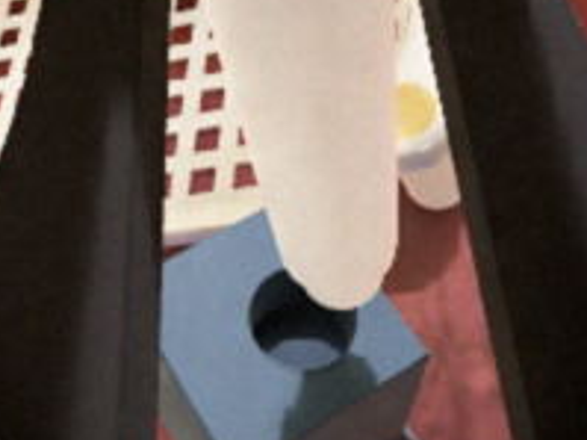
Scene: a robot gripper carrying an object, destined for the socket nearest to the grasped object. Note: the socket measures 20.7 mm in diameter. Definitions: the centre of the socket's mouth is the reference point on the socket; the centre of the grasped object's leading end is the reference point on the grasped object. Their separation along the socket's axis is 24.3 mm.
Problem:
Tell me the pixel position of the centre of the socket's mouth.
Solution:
(302, 316)
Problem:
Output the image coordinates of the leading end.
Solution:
(341, 266)
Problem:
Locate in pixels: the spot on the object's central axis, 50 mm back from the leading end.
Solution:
(323, 147)
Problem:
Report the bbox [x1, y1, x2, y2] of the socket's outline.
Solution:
[248, 266, 357, 369]
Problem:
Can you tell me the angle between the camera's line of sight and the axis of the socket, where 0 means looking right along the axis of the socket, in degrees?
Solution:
25.0°
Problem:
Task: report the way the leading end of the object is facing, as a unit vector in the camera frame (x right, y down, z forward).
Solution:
[0.11, 0.52, 0.84]
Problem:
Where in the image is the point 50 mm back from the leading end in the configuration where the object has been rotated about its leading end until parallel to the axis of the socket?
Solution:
(371, 94)
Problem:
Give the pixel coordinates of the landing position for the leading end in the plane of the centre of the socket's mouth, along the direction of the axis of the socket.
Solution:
(331, 326)
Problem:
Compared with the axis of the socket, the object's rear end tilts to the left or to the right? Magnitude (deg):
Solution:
Left, 6.2°
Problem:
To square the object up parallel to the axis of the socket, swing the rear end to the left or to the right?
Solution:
Right
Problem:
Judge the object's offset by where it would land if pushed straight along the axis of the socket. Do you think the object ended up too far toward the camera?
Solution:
Yes
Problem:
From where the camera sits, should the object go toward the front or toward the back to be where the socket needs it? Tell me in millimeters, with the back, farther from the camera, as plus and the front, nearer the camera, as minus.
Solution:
+1.1 mm
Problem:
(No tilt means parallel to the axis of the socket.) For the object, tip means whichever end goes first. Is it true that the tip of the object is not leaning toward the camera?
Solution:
Yes
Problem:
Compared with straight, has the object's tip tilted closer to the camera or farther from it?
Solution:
Farther from the camera.
